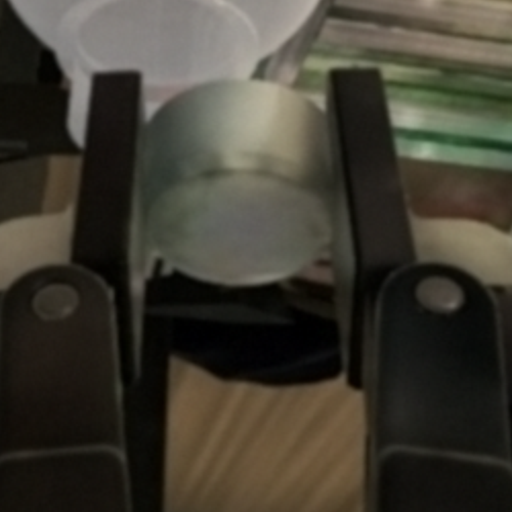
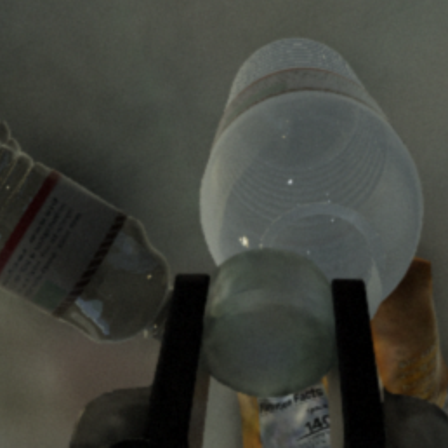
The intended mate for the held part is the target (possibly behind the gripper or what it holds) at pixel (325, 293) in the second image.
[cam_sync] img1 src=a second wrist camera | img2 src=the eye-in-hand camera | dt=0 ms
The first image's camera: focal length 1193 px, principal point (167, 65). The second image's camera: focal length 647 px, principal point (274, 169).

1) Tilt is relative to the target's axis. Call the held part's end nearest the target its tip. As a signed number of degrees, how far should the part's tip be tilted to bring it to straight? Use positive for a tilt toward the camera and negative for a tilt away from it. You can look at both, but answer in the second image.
-9°
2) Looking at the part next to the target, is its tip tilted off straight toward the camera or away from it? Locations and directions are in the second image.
Its tip is tilted off toward the camera.
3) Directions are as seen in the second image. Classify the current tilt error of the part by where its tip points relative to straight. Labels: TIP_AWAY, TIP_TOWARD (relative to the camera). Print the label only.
TIP_TOWARD
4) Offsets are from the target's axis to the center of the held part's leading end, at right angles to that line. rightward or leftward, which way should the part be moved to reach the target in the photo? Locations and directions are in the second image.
rightward
